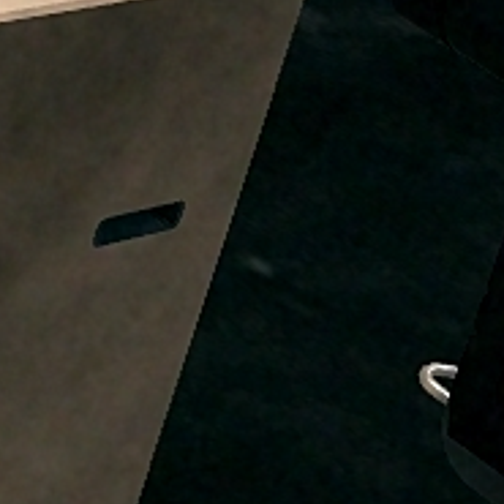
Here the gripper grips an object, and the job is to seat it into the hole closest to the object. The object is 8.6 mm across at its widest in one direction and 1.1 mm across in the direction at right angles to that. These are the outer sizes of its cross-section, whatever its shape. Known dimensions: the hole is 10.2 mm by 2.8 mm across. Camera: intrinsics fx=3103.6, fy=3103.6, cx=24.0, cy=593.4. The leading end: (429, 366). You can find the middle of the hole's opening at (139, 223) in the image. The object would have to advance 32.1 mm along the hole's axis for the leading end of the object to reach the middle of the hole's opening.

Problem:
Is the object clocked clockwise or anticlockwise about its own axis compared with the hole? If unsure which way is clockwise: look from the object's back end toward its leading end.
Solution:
clockwise

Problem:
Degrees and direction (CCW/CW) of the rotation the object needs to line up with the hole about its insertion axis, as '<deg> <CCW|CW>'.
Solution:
9 CCW

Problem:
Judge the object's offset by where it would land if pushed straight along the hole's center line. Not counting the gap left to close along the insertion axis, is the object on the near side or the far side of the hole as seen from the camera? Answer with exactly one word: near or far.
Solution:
far

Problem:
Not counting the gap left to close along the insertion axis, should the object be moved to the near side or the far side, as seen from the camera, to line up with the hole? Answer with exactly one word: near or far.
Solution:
near

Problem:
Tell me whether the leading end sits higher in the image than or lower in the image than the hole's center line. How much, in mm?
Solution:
higher, 5.7 mm

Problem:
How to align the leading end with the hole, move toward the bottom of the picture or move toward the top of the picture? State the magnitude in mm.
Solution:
down, 5.7 mm
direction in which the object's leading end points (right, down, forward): [-0.65, -0.54, 0.53]
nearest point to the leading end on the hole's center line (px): (381, 411)
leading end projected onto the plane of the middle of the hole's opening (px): (186, 182)
